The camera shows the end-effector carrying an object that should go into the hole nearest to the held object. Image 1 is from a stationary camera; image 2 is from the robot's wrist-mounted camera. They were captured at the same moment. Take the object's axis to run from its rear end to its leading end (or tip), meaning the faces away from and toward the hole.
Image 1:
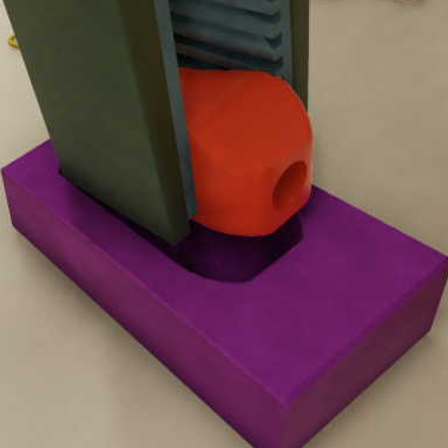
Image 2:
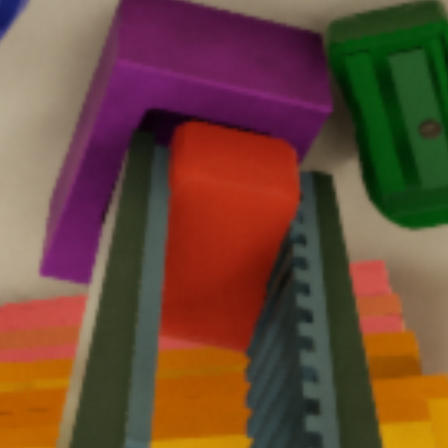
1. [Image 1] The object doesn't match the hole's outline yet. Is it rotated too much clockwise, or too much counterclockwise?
It's rotated too much counterclockwise.
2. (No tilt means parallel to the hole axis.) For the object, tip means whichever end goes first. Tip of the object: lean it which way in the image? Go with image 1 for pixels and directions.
Left
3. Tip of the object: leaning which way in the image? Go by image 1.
Right
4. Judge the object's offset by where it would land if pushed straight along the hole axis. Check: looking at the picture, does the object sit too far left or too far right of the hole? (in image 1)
Too far right
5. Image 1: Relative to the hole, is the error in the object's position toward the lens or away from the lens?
Away from the lens
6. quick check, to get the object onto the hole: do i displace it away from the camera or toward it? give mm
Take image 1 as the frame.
toward the camera, 4 mm
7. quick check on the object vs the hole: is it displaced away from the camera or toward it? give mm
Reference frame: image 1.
away from the camera, 4 mm
